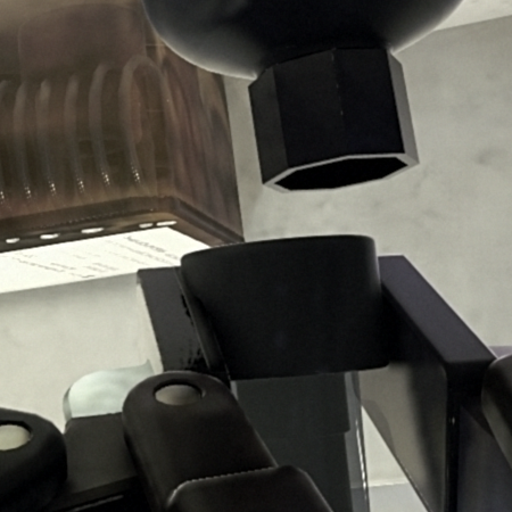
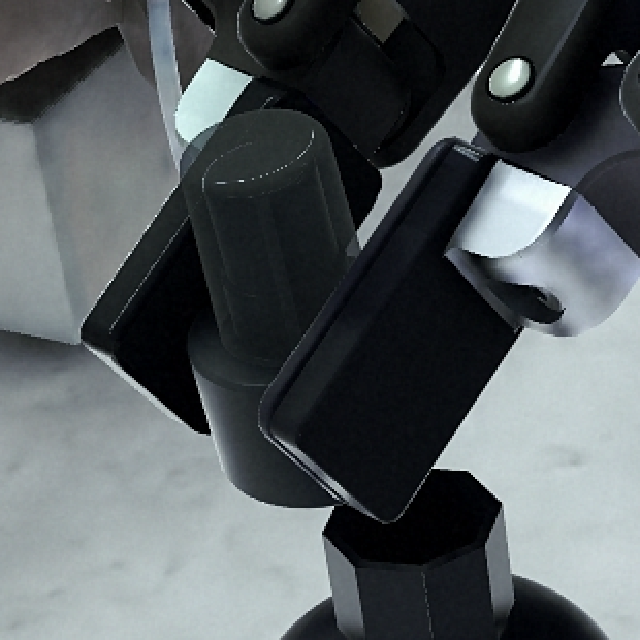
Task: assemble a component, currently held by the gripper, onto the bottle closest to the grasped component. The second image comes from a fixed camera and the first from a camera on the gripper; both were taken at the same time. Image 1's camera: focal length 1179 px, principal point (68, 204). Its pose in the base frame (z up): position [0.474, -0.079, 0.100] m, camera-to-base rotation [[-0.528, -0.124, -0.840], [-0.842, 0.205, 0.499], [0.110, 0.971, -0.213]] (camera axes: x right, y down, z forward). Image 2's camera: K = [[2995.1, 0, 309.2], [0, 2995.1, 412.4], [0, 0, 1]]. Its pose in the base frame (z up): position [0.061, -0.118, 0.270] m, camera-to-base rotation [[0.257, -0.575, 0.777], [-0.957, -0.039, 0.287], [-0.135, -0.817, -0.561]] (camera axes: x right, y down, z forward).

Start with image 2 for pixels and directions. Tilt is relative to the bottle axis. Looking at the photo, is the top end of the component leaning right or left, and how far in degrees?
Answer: Left, 5°
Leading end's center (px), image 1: (275, 246)
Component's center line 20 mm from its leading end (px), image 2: (292, 298)
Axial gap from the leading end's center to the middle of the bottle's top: 8.4 mm
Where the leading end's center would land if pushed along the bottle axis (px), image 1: (266, 186)

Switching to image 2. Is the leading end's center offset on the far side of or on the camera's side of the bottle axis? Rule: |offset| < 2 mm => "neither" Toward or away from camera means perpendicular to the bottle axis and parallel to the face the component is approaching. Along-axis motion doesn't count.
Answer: Far side

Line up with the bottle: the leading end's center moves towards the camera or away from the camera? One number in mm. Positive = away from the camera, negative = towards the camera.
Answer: -5.8
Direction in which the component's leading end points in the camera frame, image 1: [-0.08, -0.99, 0.13]
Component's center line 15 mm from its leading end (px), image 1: (287, 358)
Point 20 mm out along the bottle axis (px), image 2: (390, 373)
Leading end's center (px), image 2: (330, 439)
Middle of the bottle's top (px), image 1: (339, 174)
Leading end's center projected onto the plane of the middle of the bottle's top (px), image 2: (339, 498)
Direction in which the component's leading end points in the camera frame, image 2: [0.21, 0.78, 0.58]

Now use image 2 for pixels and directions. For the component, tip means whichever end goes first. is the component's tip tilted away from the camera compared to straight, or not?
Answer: yes
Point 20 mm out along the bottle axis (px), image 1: (364, 322)
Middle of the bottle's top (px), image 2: (411, 517)
